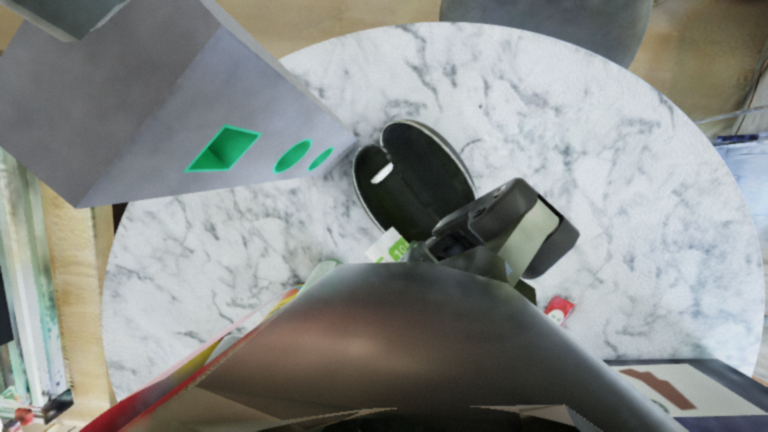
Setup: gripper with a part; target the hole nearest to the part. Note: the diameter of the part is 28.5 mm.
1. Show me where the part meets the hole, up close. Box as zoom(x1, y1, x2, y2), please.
zoom(260, 80, 450, 270)
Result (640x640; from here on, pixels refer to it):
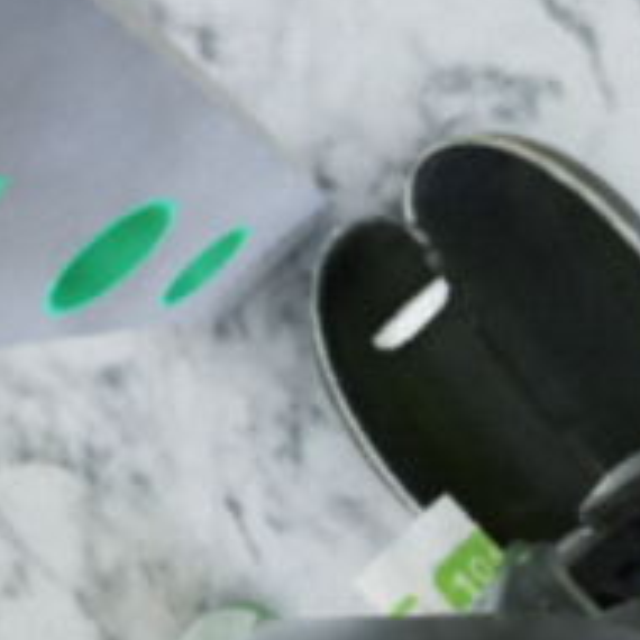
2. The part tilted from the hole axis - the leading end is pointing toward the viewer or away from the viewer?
away
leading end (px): (399, 537)
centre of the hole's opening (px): (112, 258)
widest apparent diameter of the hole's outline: 151 px
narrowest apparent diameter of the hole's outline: 46 px
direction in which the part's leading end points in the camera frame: [-0.69, -0.72, 0.08]
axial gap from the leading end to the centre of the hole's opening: 82.8 mm
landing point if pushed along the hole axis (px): (125, 251)
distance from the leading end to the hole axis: 3.8 mm
